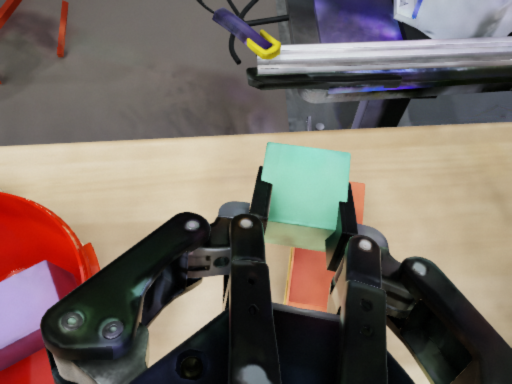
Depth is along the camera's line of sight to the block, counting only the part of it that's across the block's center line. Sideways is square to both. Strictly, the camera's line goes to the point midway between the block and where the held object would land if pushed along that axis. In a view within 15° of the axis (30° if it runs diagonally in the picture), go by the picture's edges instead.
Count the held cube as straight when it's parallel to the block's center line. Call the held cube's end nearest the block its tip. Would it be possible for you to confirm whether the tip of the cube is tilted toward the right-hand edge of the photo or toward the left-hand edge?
It is tilted toward the left-hand edge.
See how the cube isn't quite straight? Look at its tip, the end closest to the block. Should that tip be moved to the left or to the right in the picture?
Right
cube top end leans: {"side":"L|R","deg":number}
{"side":"R","deg":3}
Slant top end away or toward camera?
away
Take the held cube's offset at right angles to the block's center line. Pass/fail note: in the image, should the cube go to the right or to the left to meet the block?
To the right
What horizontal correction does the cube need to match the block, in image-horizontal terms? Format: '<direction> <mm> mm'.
right 21.9 mm
